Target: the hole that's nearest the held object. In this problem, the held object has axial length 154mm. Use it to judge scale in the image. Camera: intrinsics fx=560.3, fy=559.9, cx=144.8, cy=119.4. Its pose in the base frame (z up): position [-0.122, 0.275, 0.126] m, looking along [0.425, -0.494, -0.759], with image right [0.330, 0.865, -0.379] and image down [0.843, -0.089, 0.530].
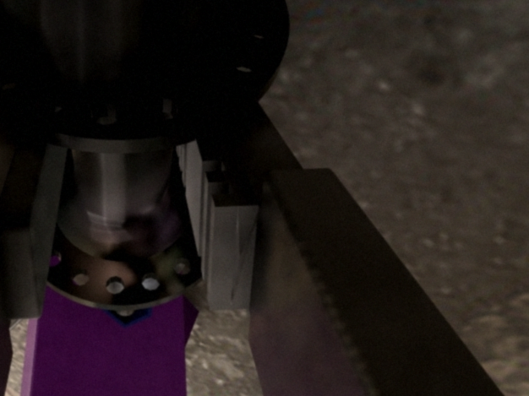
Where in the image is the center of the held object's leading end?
(125,303)

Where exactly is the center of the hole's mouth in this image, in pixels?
(127,297)

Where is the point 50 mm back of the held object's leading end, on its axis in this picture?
(123,208)

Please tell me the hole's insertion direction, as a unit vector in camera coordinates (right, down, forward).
[-0.28, 0.54, 0.80]

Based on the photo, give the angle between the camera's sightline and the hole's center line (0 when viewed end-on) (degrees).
21°

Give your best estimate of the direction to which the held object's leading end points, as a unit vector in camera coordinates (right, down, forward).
[-0.02, 0.63, 0.78]

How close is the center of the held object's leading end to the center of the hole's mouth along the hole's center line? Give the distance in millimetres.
9.2 mm

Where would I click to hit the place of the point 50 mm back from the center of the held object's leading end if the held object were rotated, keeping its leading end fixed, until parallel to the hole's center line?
(188,233)

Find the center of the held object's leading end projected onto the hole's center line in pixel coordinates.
(135,287)

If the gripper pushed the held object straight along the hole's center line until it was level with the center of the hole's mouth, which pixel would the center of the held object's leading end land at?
(117,312)

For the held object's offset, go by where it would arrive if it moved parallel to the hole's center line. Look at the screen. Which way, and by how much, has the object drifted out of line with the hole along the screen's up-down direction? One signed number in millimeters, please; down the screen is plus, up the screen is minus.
+4.4 mm

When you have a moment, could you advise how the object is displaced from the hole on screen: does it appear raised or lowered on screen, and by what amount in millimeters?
Lowered, 4.4 mm

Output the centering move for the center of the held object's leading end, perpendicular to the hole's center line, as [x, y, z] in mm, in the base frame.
[-0.5, 1.1, -5.1]

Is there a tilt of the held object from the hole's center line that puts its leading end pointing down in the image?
yes

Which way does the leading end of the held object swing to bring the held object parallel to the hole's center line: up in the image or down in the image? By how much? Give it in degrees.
up, 5°

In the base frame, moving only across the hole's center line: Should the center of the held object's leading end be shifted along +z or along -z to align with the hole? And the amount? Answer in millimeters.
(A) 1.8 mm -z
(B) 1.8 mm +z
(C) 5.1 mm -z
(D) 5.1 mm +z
C

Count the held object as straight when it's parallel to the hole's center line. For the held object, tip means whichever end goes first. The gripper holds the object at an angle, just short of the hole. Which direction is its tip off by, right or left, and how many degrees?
Right, 15 degrees

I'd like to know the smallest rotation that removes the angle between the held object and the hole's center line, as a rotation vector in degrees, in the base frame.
[-4, 1, -15]
